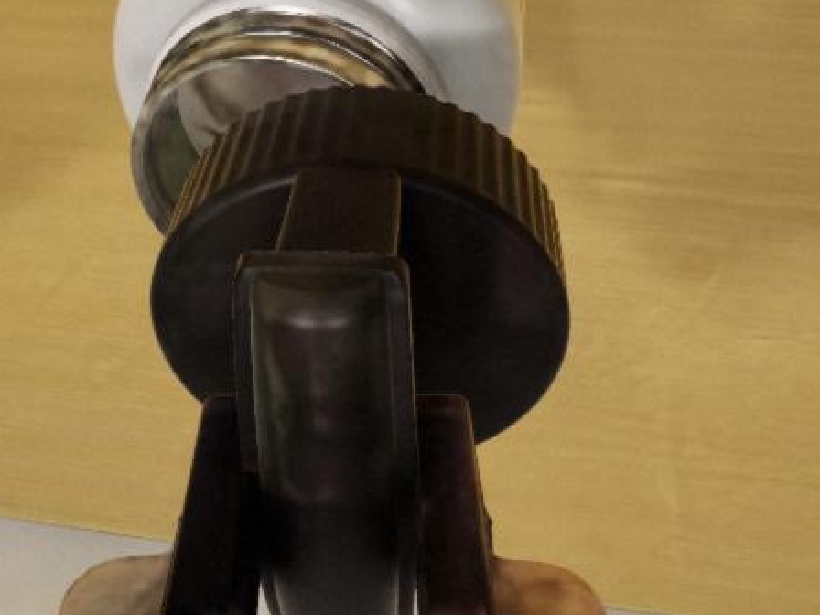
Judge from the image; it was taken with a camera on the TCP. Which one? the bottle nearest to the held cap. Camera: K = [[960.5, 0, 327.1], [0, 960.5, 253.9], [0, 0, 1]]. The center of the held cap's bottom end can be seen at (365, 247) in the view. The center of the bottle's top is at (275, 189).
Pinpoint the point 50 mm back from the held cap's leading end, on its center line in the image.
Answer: (341, 476)
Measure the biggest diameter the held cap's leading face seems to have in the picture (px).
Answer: 381 px
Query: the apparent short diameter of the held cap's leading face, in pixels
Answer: 291 px
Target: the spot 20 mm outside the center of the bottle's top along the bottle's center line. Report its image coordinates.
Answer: (250, 257)
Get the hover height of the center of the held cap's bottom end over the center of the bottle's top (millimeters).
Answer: 13.0 mm
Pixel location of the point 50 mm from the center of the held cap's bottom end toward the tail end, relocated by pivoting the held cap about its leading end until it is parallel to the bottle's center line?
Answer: (310, 474)
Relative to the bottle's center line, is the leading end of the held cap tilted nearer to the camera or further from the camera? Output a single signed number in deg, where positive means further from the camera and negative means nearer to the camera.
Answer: +2
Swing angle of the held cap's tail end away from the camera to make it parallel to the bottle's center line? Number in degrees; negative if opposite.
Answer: +2
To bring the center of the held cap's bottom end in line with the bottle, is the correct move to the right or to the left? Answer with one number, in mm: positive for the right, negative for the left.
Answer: -19.1
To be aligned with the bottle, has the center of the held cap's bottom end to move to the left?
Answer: Yes
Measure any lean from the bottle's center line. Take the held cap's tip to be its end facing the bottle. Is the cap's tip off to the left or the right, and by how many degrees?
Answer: The left, 5°
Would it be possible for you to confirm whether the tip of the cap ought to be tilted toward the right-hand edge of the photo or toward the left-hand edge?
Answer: It ought to be tilted toward the right-hand edge.
